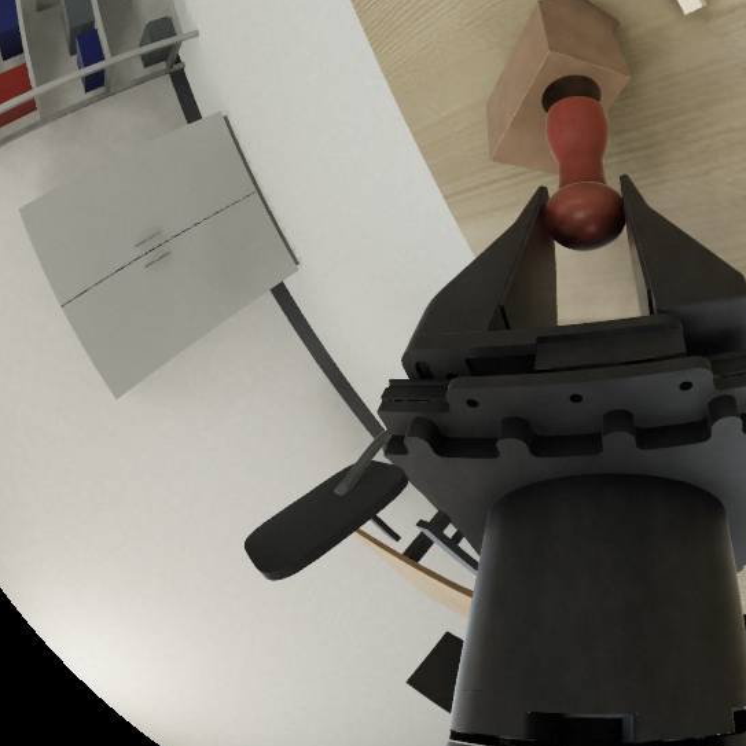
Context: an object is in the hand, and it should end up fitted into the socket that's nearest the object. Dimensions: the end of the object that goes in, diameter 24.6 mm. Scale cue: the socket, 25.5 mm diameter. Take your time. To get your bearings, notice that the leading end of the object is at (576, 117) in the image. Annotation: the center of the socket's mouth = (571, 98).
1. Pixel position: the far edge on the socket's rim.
(576, 119)
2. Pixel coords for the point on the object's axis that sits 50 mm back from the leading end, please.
(585, 223)
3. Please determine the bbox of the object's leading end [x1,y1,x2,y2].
[545, 94, 606, 138]
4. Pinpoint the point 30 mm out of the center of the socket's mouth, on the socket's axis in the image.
(584, 149)
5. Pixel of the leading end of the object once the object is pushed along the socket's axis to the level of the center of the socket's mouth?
(569, 92)
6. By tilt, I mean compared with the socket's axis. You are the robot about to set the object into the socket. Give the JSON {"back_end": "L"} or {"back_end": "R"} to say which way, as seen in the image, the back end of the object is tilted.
{"back_end": "L"}
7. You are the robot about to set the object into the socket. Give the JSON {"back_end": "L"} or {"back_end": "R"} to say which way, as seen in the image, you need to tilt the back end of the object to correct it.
{"back_end": "R"}
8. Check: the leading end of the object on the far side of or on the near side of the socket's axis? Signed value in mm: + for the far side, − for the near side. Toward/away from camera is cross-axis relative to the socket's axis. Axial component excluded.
-3.7
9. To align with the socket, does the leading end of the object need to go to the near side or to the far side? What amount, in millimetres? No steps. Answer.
Far side, 3.7 mm
